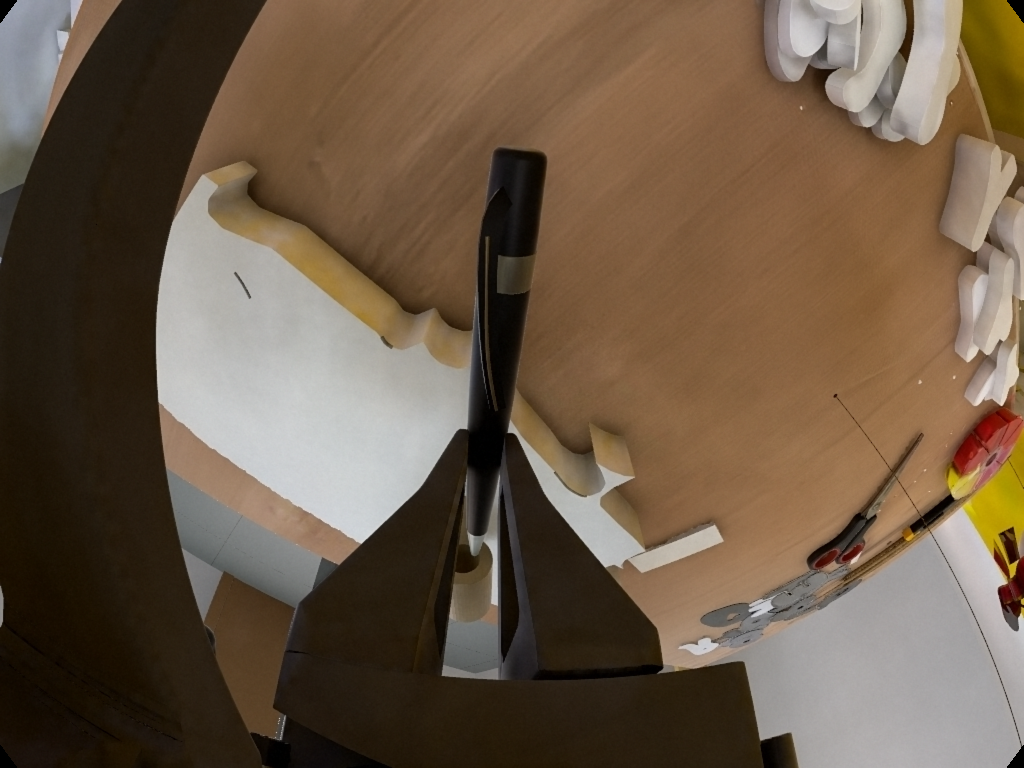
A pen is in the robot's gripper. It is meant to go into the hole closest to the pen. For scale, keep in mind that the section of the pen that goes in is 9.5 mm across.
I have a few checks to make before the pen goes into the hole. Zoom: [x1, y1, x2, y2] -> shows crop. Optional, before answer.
[410, 500, 520, 610]
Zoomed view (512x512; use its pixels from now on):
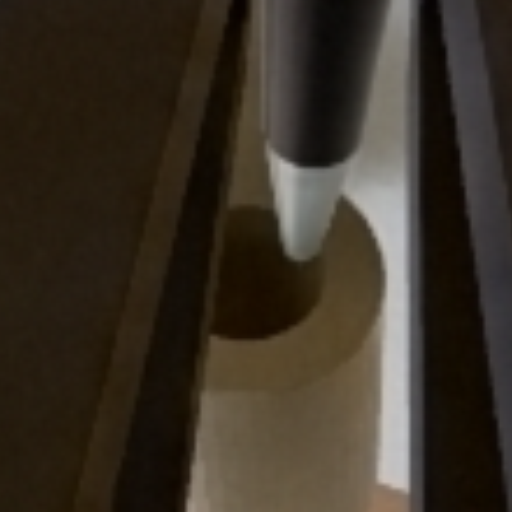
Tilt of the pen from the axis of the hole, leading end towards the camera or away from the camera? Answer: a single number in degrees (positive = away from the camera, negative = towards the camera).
+1
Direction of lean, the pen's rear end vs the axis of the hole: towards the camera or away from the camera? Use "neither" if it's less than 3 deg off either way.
neither
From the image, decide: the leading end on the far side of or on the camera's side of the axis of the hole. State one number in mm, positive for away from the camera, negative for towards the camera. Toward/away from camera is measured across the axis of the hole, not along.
+1.7
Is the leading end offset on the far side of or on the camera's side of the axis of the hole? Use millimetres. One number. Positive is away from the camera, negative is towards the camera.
+1.7
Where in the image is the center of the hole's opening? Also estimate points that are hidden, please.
[245, 272]
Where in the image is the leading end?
[300, 251]
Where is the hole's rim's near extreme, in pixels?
[248, 341]
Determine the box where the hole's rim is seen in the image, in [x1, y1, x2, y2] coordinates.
[165, 206, 326, 340]
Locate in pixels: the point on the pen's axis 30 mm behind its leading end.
[320, 57]
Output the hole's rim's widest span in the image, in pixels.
161 px
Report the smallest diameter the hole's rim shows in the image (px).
135 px
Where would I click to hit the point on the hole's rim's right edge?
[326, 269]
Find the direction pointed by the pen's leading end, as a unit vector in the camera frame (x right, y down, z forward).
[-0.11, 0.79, 0.60]
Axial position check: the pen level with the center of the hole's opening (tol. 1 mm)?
Yes
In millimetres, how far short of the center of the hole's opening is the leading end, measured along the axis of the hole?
0.4 mm
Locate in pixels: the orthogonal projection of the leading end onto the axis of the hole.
[245, 269]
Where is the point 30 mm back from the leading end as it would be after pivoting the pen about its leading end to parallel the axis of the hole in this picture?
[296, 49]
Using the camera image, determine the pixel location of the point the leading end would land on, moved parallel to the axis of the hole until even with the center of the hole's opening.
[300, 253]
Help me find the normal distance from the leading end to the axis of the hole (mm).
5.2 mm
